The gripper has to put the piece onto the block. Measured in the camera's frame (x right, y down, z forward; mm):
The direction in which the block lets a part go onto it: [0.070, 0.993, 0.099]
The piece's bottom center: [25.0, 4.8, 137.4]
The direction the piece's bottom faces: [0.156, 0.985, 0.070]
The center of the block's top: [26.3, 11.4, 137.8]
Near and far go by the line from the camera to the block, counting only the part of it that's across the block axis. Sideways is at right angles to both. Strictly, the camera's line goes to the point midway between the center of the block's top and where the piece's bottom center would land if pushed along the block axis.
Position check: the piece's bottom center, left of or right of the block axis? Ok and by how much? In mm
Left, 1 mm
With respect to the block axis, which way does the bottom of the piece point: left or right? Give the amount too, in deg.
Right, 5°
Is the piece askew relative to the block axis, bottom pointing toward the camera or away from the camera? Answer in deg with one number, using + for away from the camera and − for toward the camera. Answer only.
-1
